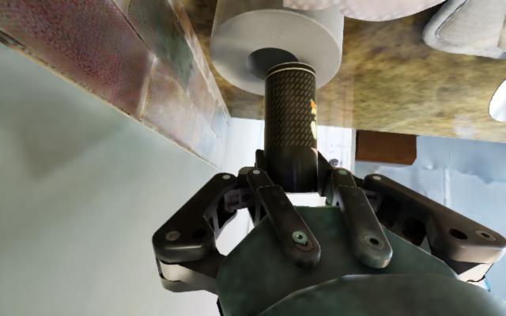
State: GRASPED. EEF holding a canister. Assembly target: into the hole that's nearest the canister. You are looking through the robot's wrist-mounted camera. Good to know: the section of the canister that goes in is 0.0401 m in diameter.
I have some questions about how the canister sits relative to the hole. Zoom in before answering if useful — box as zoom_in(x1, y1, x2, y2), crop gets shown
zoom_in(180, 0, 410, 230)
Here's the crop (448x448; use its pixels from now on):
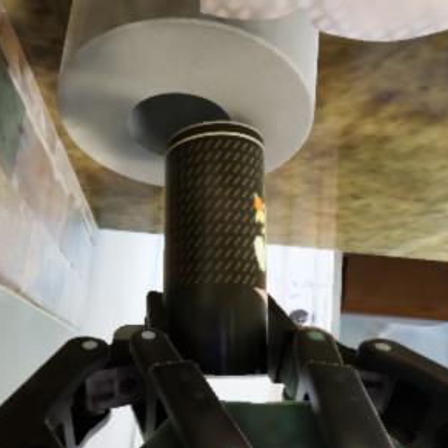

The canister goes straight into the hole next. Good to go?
No. Tilt the canister's rear end 7° to the left and 4° toward the viewer, pivoting on its leading end. Shift the canister 14 mm to the left and 6 mm toward the viewer. Then guide it straight in.
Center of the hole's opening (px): (179, 130)
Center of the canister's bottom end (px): (213, 148)
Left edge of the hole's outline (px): (127, 126)
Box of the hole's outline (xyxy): [127, 93, 233, 159]
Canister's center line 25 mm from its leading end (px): (214, 207)
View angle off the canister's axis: 62°
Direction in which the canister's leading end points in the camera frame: [0.01, -0.99, 0.11]
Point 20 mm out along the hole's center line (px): (174, 176)
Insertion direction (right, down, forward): [0.13, -0.98, 0.17]
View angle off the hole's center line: 55°
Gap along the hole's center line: 3 mm
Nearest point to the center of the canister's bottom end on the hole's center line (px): (179, 136)
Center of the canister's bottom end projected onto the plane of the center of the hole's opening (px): (213, 141)
